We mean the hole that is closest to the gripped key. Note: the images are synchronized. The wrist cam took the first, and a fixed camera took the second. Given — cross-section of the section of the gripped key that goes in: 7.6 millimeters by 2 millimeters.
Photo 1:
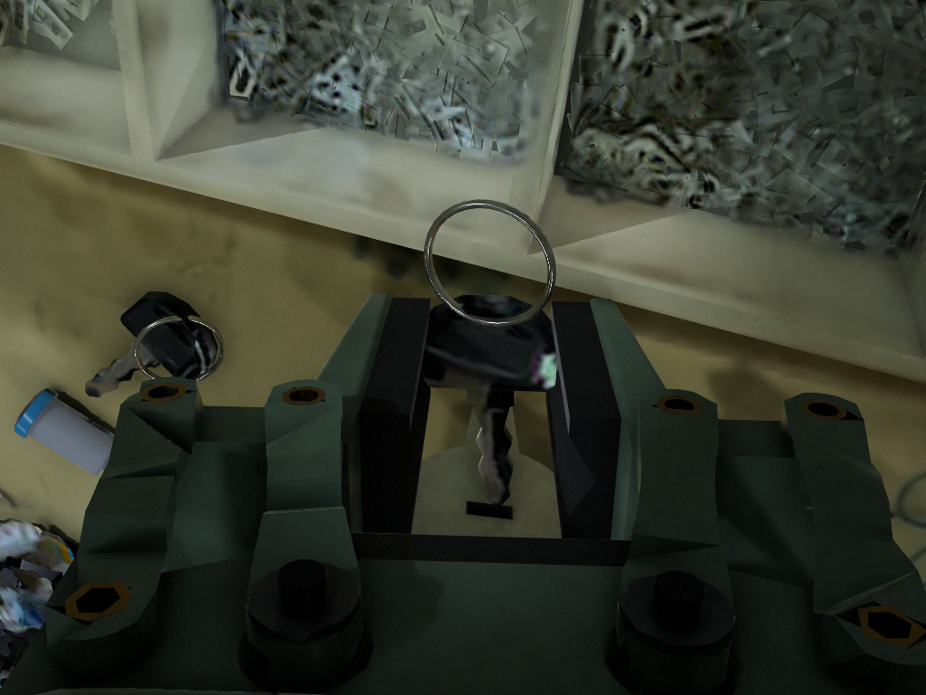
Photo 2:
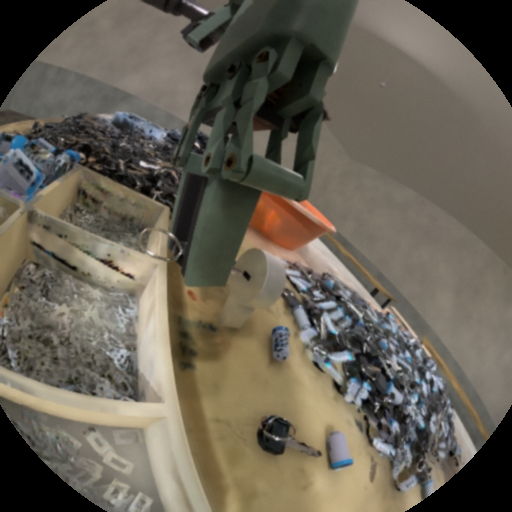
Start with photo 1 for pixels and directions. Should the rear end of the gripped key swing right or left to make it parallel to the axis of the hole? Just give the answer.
Right
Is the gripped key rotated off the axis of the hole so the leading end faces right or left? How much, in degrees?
Right, 11°
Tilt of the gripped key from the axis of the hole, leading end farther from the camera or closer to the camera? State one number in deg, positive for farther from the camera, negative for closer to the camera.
3
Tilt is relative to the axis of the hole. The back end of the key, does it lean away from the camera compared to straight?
No
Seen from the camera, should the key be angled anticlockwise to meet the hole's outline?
Yes
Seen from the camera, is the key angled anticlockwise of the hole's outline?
No
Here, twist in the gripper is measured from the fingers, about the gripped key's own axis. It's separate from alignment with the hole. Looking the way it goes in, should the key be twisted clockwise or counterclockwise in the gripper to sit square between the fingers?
It should be twisted counterclockwise in the gripper.
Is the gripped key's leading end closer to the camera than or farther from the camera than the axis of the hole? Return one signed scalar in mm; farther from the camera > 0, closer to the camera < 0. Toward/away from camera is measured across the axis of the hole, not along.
0.3
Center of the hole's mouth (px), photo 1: (489, 510)
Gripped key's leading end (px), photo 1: (498, 501)
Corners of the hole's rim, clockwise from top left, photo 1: (469, 502), (509, 507), (509, 518), (469, 513)
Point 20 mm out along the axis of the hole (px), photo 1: (502, 445)
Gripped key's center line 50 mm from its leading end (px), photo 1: (486, 323)
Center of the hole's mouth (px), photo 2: (246, 275)
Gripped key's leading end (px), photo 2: (242, 273)
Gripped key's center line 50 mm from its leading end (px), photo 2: (182, 254)
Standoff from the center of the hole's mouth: 3.1 mm
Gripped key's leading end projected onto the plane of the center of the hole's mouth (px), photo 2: (245, 274)
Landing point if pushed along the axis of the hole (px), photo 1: (496, 510)
